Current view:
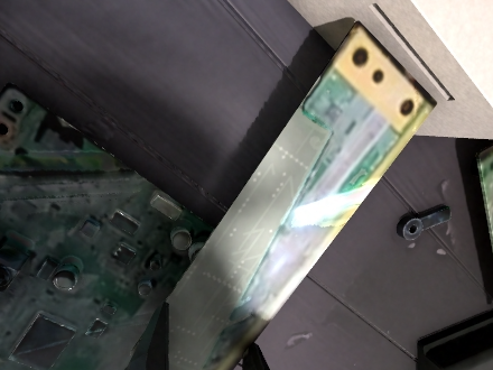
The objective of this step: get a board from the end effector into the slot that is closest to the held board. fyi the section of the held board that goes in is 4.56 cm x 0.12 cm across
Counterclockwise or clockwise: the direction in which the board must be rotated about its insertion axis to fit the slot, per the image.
clockwise
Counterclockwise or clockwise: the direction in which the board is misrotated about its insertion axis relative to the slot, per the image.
counterclockwise
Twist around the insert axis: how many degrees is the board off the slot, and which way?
2°, counterclockwise
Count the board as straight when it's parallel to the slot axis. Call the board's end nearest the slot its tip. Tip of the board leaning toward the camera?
Yes
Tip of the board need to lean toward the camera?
No
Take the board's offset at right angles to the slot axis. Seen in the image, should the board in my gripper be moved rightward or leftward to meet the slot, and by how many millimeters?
Rightward, 3 mm
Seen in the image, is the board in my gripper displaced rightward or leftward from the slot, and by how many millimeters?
Leftward, 3 mm
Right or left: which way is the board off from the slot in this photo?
It's off to the left.
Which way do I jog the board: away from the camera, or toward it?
toward
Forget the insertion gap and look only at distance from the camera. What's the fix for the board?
Move it toward the camera.
